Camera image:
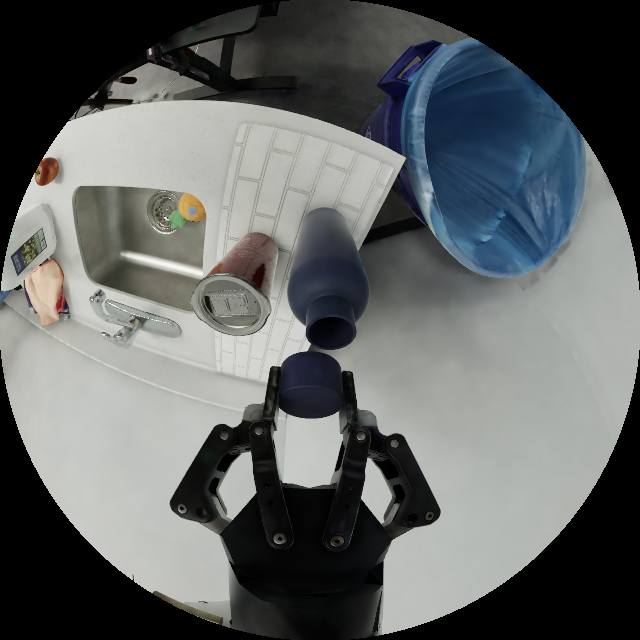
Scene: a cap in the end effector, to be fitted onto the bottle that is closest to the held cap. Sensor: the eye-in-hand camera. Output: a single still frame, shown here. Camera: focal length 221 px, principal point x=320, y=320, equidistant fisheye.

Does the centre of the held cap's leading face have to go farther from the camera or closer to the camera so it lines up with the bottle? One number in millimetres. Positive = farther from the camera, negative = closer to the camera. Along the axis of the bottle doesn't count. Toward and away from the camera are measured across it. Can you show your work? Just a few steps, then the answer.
Leading end at x=310, y=370, bottle at x=331, y=333
Gap along the axis ≈ 21.2 mm
Pushed straight on, it lands at x=311, y=347
Its miss has a component of 13.6 px farther from the camera
Scale that way ≈ 0.9 px/mm
Offset = 13.6 / 0.9 = 15.1 mm
So: -15.1
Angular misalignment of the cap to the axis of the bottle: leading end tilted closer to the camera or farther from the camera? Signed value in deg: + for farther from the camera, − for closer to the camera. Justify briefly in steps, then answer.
If it were straight, the cap would be seen about 56° from end-on
It's seen about 52° from end-on
Its back end leans 56 - 52 = 4° closer to the camera, so its leading end points farther from the camera
So: 4
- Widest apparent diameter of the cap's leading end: 61 px
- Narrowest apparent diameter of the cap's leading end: 37 px
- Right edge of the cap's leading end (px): x=341, y=370
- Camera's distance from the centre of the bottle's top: 15.7 cm
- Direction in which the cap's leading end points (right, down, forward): [-0.01, -0.63, 0.78]
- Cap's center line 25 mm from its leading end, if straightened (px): x=310, y=403
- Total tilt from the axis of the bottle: 4°
